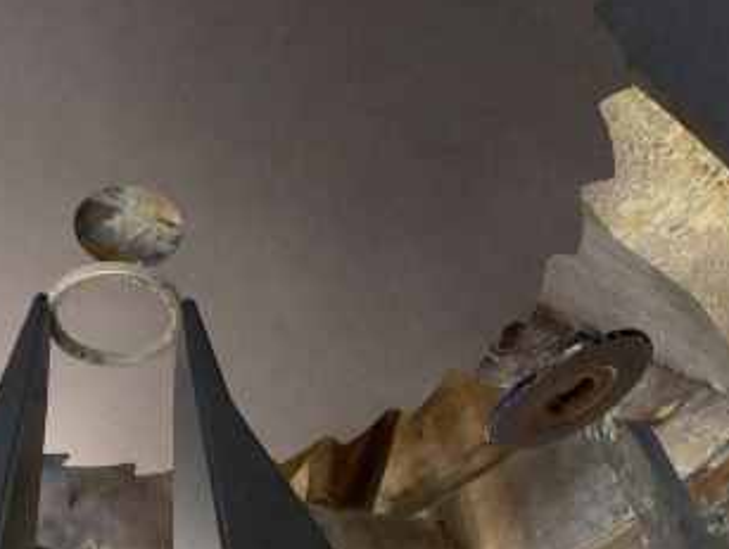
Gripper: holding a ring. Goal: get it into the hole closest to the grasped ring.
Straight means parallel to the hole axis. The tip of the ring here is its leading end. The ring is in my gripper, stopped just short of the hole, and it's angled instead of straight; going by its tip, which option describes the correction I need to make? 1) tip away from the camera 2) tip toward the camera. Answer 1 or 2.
2

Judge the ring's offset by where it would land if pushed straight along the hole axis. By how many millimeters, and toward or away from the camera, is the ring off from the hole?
6.3 mm toward the camera.

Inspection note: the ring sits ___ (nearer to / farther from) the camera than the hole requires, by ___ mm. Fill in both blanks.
Nearer to, 6.3 mm

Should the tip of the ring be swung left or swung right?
It should be swung right.

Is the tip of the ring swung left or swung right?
It's swung left.

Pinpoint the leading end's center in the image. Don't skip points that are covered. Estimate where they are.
[114, 313]

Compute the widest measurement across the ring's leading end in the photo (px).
137 px

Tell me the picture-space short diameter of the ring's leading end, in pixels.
96 px

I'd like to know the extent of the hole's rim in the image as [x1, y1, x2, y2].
[73, 185, 183, 269]

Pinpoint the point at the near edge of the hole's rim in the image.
[134, 185]

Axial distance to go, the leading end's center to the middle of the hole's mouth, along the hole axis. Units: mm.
36.5 mm

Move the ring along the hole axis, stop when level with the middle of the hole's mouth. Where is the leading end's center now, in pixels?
[129, 212]
